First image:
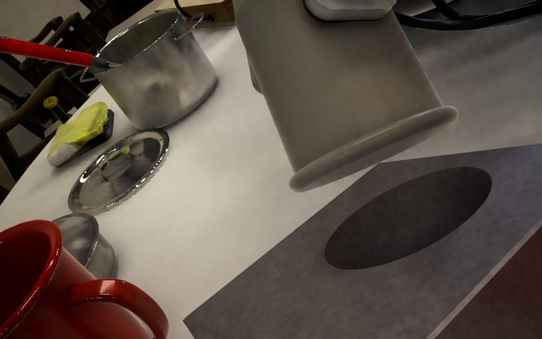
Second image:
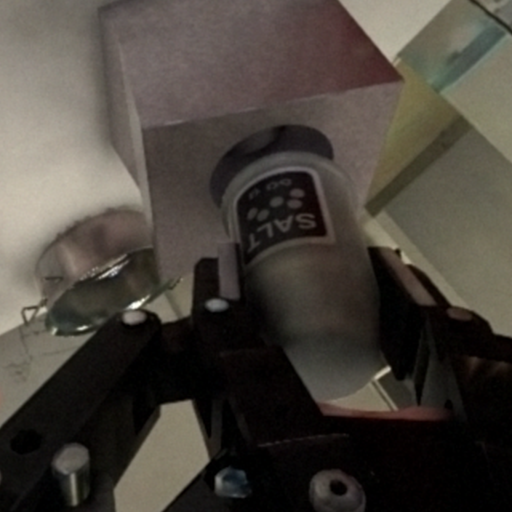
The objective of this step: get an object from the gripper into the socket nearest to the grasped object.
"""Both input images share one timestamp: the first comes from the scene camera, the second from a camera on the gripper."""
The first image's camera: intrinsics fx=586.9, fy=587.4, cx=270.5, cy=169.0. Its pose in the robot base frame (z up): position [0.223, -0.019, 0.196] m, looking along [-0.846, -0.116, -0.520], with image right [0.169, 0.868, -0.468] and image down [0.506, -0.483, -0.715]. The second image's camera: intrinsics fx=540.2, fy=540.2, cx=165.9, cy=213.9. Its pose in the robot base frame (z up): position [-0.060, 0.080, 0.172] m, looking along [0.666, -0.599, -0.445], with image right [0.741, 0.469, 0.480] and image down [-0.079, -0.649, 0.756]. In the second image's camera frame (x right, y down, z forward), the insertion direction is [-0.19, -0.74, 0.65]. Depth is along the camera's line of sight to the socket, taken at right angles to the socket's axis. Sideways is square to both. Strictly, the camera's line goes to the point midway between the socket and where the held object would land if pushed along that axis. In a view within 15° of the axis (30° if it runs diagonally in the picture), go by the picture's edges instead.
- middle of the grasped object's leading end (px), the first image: [375, 159]
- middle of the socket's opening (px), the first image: [403, 214]
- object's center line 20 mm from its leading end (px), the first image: [344, 90]
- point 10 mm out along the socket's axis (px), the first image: [386, 183]
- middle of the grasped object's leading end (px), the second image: [287, 207]
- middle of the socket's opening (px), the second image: [271, 175]
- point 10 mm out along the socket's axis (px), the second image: [280, 194]
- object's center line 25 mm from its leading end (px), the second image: [297, 252]
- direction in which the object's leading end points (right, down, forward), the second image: [0.06, -0.58, 0.81]
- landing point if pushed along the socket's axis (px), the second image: [271, 174]
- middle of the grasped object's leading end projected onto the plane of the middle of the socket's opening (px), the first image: [405, 213]

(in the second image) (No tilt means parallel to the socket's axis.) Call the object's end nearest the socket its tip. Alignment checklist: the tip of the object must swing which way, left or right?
left

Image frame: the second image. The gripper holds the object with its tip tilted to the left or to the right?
The tip is tilted to the right.

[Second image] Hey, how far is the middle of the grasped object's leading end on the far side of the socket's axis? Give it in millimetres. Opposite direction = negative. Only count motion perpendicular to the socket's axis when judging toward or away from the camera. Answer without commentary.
0

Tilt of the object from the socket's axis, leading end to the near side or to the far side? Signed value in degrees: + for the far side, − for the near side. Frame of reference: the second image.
+18

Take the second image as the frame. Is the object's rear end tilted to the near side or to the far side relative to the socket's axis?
near side

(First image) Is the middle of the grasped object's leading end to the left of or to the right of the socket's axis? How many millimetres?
0 mm
